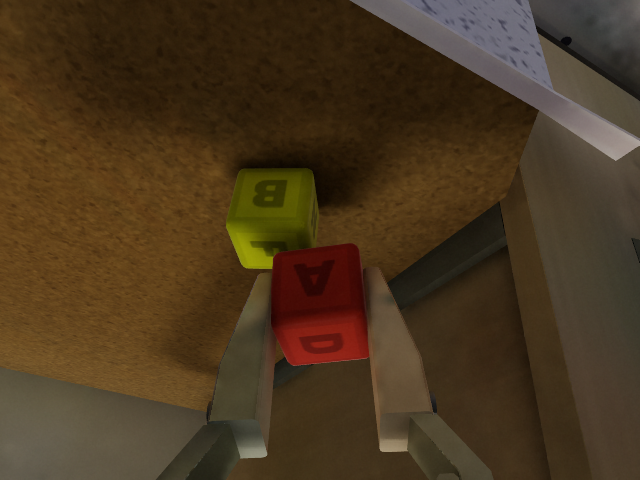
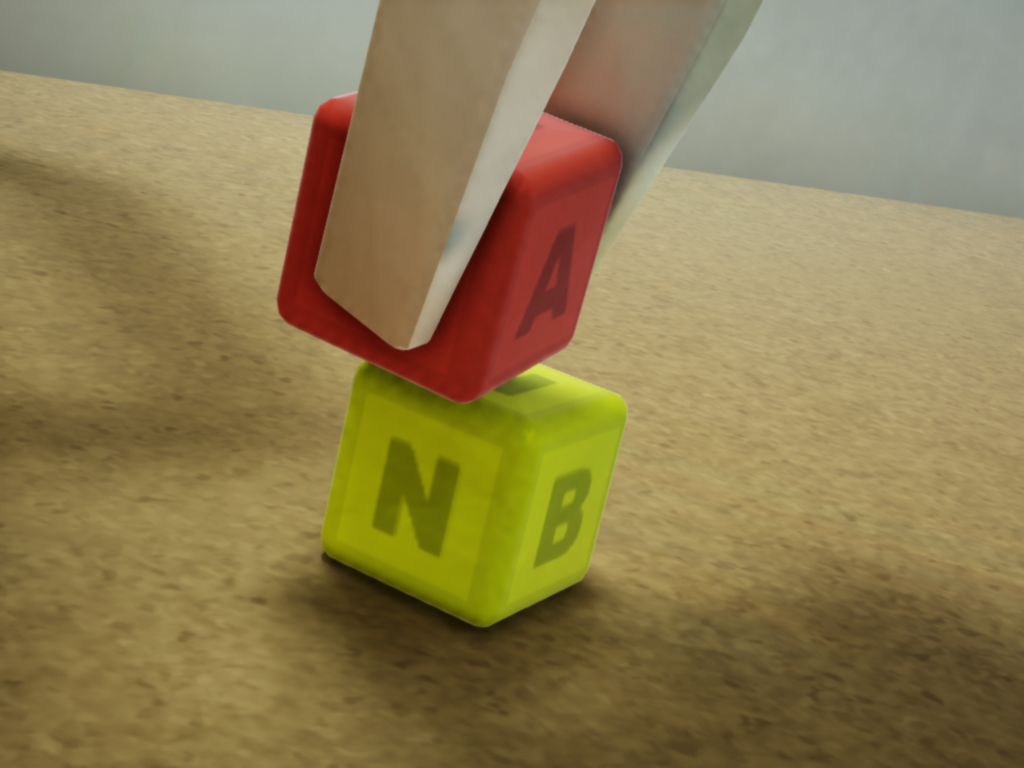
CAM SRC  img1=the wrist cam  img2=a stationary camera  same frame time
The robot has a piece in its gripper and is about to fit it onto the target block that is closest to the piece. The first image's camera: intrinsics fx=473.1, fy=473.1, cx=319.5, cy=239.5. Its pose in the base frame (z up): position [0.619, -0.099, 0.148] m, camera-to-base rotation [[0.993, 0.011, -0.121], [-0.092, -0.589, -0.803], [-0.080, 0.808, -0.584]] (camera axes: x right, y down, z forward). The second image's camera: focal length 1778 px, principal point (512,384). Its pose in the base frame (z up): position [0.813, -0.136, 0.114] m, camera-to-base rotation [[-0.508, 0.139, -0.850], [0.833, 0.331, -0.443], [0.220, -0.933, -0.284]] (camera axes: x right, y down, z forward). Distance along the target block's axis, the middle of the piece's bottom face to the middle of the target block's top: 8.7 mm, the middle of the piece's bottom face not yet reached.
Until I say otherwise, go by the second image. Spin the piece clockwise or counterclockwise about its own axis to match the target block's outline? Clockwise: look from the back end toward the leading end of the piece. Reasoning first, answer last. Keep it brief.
Across its leading end, its midline runs from (332,295) to (519,381)
Matched to the target block, that would run from (338,293) to (515,384)
So it's rolled about 5° counterclockwise
Answer: Clockwise
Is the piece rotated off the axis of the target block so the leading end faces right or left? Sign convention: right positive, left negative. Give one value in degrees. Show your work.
Leading end at (424,337)
10 mm back along its center line: (439,276)
If it were straight, that would be at (438,273)
The difference has a component of 1.8 px right
At about 6.89 px/mm, that's 1.8 / 6.89 = 0.3 mm
Its back end leans asin(0.3 / 10) = 2° that way, so its leading end points left
Answer: -2
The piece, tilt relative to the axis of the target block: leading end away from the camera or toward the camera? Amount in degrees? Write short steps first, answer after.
Leading end at (424,337)
10 mm back along its center line: (439,276)
If it were straight, that would be at (438,273)
The difference has a component of 2.3 px toward the camera
At about 1.63 px/mm, that's 2.3 / 1.63 = 1.4 mm
Its back end leans asin(1.4 / 10) = 8° that way, so its leading end points away from the camera
Answer: Away, 8°
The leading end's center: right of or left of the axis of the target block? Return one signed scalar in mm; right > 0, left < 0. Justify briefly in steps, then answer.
Leading end at (424,337), target block at (498,375)
Gap along the axis ≈ 8.7 mm
Pushed straight on, it lands at (412,392)
Its miss has a component of 80.0 px left
Scale that way ≈ 6.51 px/mm
Offset = 80.0 / 6.51 = 12.3 mm
Answer: -12.3
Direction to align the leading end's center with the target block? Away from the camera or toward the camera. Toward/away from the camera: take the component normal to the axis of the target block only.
Away
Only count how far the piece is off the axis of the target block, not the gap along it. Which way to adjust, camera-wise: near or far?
Far.
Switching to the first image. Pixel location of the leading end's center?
(321,270)
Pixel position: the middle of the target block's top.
(270,250)
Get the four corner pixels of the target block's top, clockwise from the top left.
(225,227), (303,228), (311,271), (242,269)
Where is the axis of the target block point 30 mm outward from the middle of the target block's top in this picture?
(260,313)
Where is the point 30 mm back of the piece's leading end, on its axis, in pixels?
(323,333)
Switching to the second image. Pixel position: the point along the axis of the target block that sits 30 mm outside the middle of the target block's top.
(540,193)
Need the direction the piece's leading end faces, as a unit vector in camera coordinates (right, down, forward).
[-0.24, 0.88, 0.41]
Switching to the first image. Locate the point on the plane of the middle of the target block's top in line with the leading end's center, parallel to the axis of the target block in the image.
(323,253)
